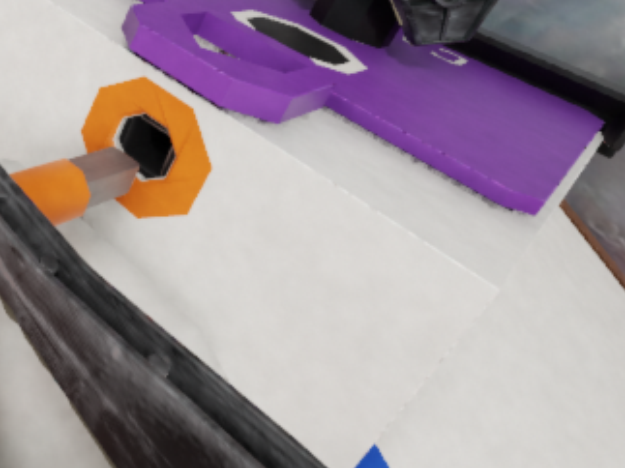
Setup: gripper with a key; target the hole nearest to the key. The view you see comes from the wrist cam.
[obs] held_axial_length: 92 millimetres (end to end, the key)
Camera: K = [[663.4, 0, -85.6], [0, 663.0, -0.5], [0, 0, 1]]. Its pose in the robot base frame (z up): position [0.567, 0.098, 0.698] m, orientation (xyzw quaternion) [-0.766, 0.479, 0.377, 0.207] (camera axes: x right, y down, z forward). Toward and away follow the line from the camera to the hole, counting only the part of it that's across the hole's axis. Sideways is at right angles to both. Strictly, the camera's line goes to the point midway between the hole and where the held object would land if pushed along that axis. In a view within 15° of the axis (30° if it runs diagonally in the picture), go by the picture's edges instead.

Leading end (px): [126, 167]
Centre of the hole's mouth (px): [141, 148]
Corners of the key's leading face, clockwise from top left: [120, 146], [143, 163], [133, 187], [110, 170]
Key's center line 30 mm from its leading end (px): [41, 196]
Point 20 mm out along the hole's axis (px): [89, 165]
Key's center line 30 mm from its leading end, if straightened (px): [43, 196]
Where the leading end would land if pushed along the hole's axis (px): [137, 163]

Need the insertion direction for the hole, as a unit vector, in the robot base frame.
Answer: [0.00, 0.00, -1.00]

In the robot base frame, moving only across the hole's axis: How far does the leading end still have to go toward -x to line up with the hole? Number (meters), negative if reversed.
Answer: -0.0039

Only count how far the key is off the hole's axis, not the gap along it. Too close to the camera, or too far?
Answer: Too far.

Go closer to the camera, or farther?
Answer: Closer.

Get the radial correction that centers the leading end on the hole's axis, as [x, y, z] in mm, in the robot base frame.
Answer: [3.9, 0.9, 0.0]

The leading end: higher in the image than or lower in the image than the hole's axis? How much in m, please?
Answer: Lower, 0.0030 m

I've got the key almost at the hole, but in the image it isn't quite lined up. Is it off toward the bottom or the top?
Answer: bottom
